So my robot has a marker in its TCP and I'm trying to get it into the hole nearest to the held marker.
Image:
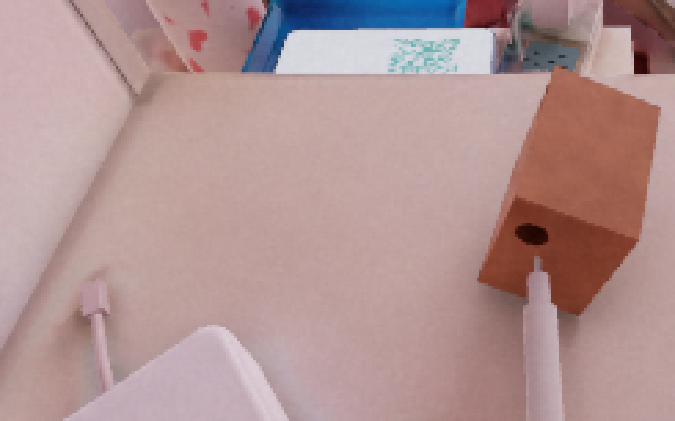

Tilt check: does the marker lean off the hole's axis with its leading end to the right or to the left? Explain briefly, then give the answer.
Leading end at (537, 257)
30 mm back along its center line: (542, 360)
If it were straight, that would be at (510, 357)
The difference has a component of 31.8 px to the right
At about 4.16 px/mm, that's 31.8 / 4.16 = 7.6 mm
Its rear end leans asin(7.6 / 30) = 15° that way, so its leading end points to the left
=> Left
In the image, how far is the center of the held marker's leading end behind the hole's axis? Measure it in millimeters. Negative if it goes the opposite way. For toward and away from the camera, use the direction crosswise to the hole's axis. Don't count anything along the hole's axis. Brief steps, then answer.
Leading end at (537, 257), hole at (532, 234)
Gap along the axis ≈ 9.5 mm
Pushed straight in, it lands at (544, 229)
Its miss has a component of 8.7 px toward the viewer
Scale that way ≈ 2.1 px/mm
Offset = 8.7 / 2.1 = 4.1 mm
=> -4.1
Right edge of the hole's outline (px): (549, 239)
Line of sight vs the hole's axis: 55°
